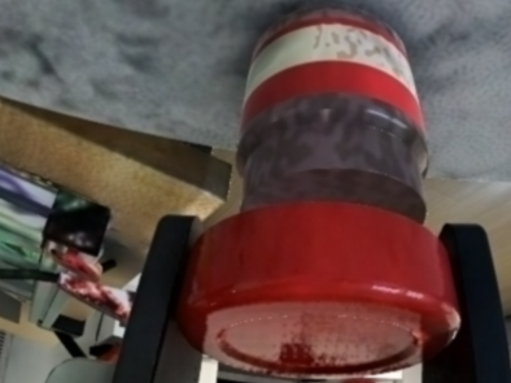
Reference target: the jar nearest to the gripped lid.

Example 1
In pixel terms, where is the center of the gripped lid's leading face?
[318, 279]
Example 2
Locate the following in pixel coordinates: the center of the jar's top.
[333, 223]
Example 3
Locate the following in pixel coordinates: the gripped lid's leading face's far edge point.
[319, 323]
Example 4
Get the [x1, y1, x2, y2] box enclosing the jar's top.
[239, 169, 426, 259]
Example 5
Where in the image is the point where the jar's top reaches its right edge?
[426, 222]
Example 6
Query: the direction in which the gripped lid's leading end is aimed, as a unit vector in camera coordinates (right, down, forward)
[0.05, -0.74, 0.67]
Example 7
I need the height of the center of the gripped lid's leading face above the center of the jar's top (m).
0.016 m
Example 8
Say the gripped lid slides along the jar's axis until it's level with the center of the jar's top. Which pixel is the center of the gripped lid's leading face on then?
[320, 196]
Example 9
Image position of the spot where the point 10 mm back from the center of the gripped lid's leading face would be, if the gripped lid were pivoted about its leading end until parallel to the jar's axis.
[317, 336]
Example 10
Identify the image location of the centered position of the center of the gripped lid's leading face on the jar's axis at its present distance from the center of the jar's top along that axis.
[332, 297]
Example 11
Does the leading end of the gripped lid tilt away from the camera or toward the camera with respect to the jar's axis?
away
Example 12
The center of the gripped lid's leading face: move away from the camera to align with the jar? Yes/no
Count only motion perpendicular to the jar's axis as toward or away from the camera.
yes
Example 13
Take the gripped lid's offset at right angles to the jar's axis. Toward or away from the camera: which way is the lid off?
Toward the camera
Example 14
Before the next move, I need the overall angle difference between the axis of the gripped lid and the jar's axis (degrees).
7°
